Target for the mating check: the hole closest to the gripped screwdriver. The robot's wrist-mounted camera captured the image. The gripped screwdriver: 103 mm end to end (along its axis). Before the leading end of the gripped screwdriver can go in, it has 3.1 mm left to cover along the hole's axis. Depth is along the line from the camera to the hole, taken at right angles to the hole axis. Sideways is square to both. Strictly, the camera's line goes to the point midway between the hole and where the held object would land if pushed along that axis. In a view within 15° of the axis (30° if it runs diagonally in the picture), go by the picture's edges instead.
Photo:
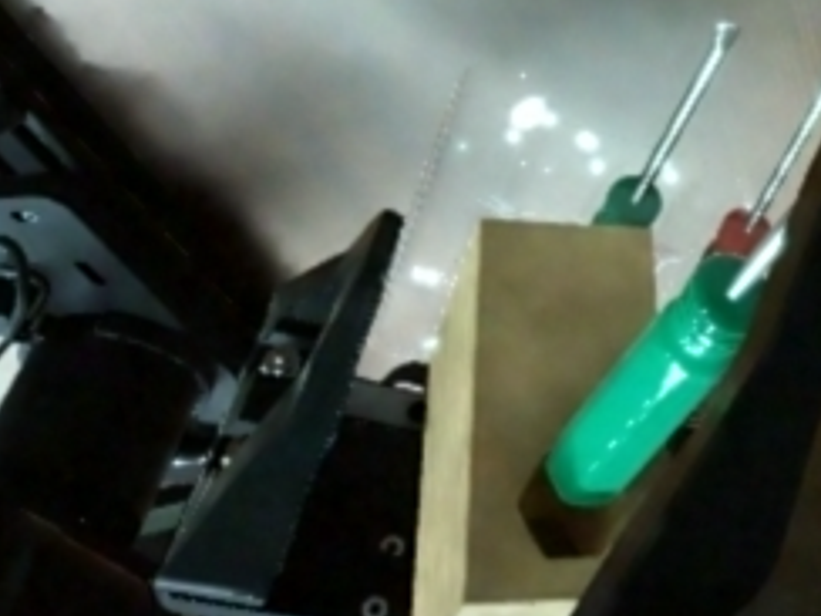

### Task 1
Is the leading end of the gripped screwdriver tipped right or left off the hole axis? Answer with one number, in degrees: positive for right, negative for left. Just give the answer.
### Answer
-5
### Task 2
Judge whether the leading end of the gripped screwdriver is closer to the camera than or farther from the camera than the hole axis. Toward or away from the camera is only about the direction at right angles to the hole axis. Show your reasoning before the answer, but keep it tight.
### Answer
Leading end at (580, 473), hole at (573, 503)
Gap along the axis ≈ 3.1 mm
Pushed straight in, it lands at (575, 481)
Its miss has a component of 19.1 px farther from the camera
Scale that way ≈ 7.16 px/mm
Offset = 19.1 / 7.16 = 2.7 mm
Answer: Farther
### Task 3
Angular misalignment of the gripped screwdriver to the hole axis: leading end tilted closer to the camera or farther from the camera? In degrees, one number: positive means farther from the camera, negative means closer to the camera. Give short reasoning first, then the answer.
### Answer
Leading end at (580, 473)
50 mm back along its center line: (727, 299)
If it were straight, that would be at (682, 302)
The difference has a component of 28.9 px farther from the camera
At about 7.48 px/mm, that's 28.9 / 7.48 = 3.9 mm
Its rear end leans asin(3.9 / 50) = 4° that way, so its leading end points closer to the camera
Answer: -4
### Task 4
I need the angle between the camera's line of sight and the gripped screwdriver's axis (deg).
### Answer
29 degrees
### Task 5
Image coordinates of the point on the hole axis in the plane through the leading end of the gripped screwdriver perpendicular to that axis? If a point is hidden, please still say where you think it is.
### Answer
(578, 494)
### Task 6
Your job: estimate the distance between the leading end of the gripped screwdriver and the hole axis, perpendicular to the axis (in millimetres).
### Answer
3.0 mm
